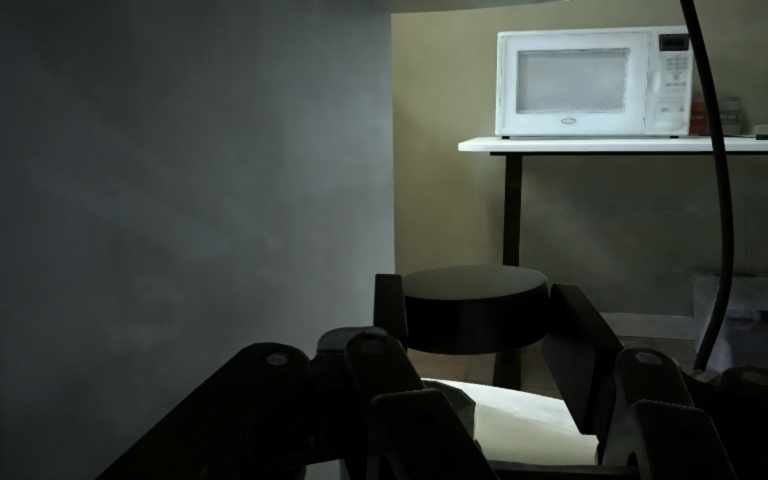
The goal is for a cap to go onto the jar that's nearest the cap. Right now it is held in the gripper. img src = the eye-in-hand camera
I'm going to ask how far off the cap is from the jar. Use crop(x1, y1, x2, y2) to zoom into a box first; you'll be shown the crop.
crop(230, 50, 660, 480)
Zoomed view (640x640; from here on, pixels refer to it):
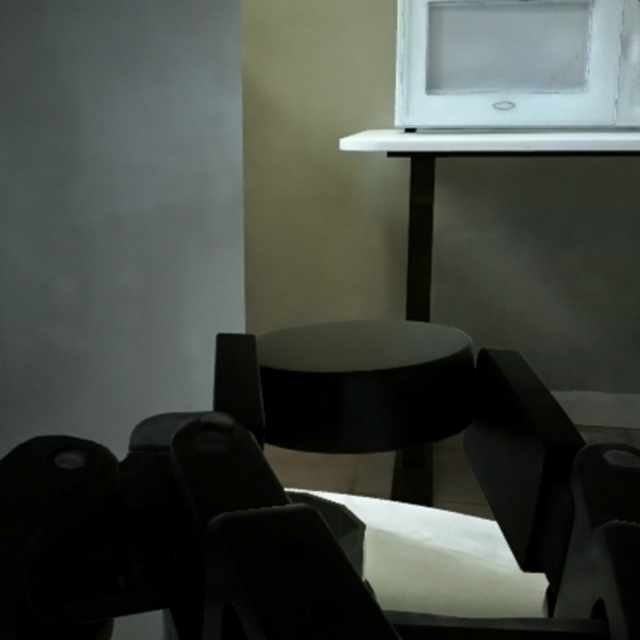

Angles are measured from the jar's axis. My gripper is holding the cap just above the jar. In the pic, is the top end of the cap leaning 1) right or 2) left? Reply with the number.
2

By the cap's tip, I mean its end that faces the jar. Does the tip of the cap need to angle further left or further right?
Further left

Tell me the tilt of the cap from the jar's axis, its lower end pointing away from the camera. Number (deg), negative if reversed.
-1

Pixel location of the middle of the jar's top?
(268, 528)

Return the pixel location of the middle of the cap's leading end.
(355, 416)

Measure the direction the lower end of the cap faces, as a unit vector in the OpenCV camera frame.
[0.08, 0.98, 0.15]

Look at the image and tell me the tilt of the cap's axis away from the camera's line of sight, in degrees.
73 degrees

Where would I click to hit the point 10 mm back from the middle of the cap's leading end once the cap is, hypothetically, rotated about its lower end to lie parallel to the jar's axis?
(356, 365)

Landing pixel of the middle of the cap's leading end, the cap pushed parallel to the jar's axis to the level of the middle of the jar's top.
(354, 530)

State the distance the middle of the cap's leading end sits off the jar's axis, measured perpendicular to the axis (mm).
16.8 mm
